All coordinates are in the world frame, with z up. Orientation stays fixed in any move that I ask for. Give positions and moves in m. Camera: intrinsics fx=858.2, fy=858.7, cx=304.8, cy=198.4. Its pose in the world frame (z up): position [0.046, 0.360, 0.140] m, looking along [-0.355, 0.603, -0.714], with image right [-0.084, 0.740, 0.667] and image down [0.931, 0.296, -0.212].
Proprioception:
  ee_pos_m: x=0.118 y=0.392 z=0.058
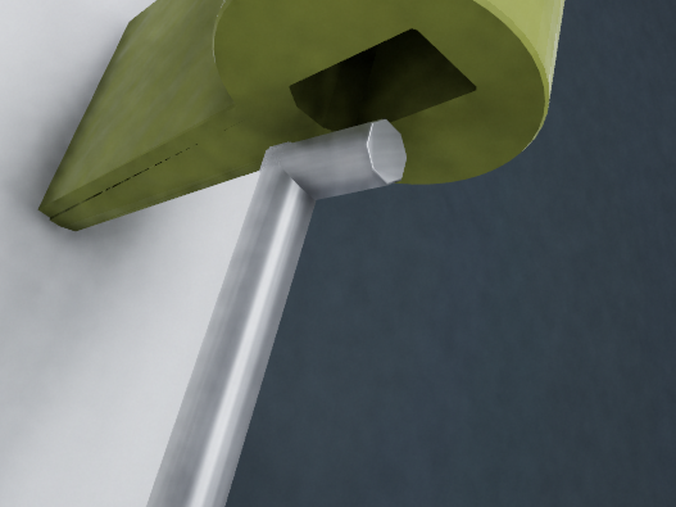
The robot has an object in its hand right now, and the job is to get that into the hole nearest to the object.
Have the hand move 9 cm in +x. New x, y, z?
x=0.208 y=0.392 z=0.058
